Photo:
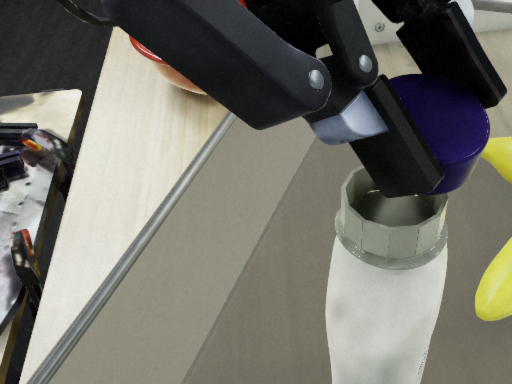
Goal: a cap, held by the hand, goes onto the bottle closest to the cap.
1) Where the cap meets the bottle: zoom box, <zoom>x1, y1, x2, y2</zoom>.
<zoom>272, 50, 512, 290</zoom>
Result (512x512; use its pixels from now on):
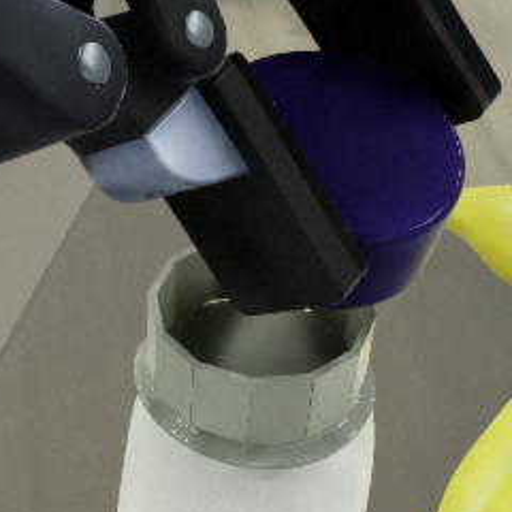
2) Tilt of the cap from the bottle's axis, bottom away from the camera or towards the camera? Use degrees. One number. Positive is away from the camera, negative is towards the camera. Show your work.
Bottom at (304, 210)
10 mm back along its center line: (322, 170)
If it were straight, that would be at (310, 161)
The difference has a component of 6.2 px towards the camera
At about 3.82 px/mm, that's 6.2 / 3.82 = 1.6 mm
Its upper end leans asin(1.6 / 10) = 9° that way, so its bottom points away from the camera
Answer: +9
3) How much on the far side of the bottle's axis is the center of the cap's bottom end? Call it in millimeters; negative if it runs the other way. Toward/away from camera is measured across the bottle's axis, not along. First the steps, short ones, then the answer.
Bottom at (304, 210), bottle at (260, 303)
Gap along the axis ≈ 8.7 mm
Pushed straight on, it lands at (300, 249)
Its miss has a component of 56.7 px away from the camera
Scale that way ≈ 4.02 px/mm
Offset = 56.7 / 4.02 = 14.1 mm
Answer: +14.1
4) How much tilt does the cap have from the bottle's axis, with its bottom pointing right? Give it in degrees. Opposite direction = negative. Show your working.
Bottom at (304, 210)
10 mm back along its center line: (322, 170)
If it were straight, that would be at (310, 161)
The difference has a component of 12.8 px right
At about 6.47 px/mm, that's 12.8 / 6.47 = 2.0 mm
Its upper end leans asin(2.0 / 10) = 12° that way, so its bottom points left
Answer: -12
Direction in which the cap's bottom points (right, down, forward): [-0.07, 0.57, 0.82]
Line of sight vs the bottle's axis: 47 deg
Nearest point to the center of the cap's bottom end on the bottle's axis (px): (264, 263)
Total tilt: 15 deg
